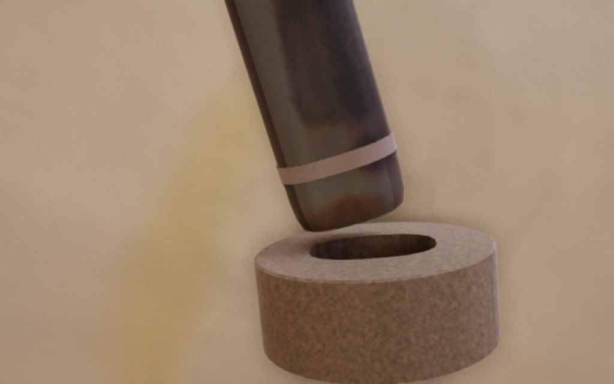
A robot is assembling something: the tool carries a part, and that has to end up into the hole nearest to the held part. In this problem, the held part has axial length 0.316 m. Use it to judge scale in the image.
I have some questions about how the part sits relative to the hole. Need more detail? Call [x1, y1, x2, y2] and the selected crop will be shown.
[190, 0, 550, 360]
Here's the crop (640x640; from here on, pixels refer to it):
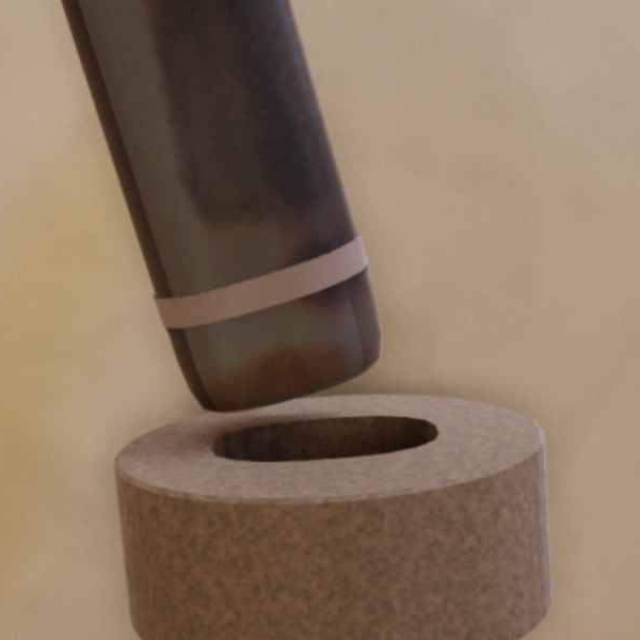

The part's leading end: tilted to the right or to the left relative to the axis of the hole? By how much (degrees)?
right, 12°

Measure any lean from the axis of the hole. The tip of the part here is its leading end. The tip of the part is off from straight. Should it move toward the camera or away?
toward

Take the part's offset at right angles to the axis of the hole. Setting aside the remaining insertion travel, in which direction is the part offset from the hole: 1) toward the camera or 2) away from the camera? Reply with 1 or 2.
2

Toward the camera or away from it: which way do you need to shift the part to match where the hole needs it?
Toward

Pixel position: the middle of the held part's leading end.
[291, 380]

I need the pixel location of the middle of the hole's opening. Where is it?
[323, 437]

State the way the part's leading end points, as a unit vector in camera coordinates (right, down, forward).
[0.30, 0.93, 0.23]

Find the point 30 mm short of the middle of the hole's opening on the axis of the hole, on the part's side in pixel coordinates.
[307, 231]

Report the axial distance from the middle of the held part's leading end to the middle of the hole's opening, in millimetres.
7 mm

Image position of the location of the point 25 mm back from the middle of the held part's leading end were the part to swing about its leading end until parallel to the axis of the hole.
[278, 216]

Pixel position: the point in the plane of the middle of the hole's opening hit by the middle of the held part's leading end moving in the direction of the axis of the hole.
[295, 427]
